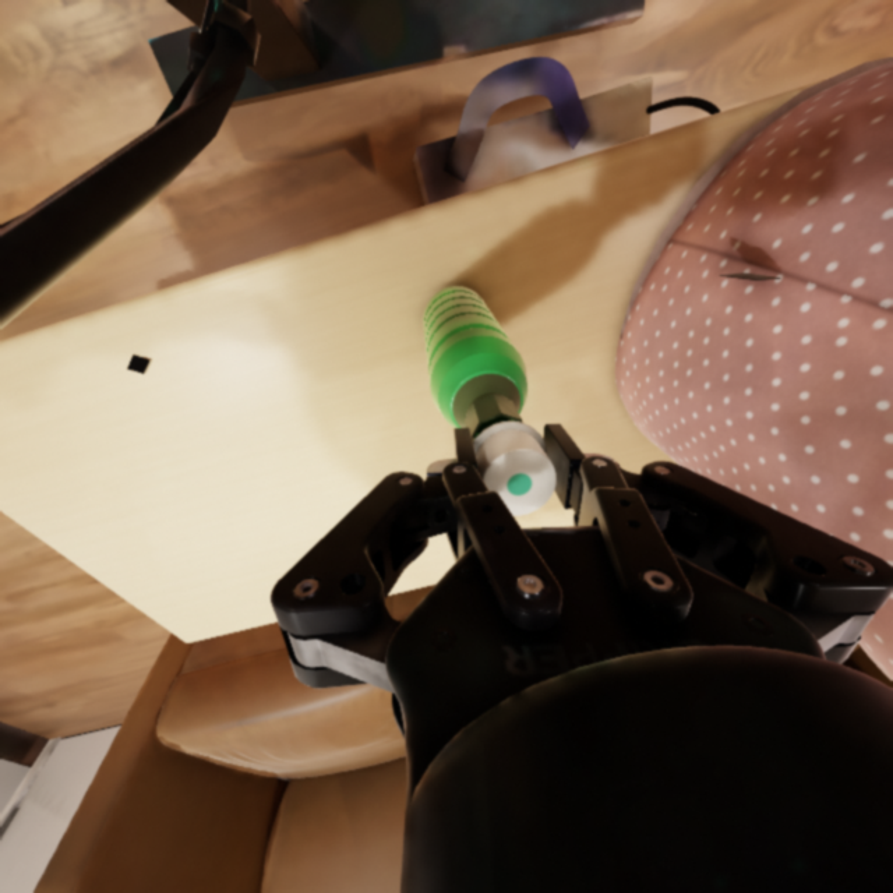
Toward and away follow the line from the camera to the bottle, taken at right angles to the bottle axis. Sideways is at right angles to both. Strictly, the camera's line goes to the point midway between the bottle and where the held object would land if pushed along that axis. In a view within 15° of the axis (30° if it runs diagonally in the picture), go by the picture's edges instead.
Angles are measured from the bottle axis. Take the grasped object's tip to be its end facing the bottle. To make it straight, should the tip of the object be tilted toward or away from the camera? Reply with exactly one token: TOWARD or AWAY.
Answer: TOWARD

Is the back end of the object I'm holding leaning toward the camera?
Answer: Yes.

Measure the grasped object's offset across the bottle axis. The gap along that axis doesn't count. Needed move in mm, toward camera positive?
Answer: -3 mm

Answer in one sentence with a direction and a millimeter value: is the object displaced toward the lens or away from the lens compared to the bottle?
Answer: It is displaced 3 mm toward the lens.
